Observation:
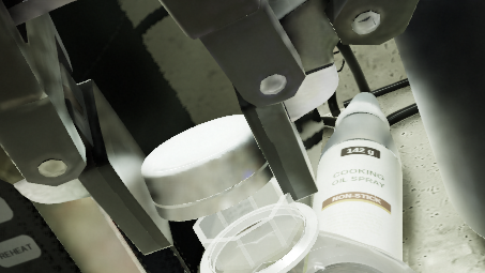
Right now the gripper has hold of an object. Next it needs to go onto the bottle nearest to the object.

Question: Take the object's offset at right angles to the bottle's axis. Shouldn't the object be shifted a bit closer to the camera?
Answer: Yes

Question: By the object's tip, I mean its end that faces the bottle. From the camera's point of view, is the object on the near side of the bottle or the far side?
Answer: The far side.

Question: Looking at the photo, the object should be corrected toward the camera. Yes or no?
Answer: Yes

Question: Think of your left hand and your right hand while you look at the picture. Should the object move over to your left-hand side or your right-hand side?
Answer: It should move over to the right-hand side.

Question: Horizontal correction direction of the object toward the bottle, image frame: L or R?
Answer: R

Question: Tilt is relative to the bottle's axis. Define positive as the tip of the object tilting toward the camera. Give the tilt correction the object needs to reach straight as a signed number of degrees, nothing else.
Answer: -7

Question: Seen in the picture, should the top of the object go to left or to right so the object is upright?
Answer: left
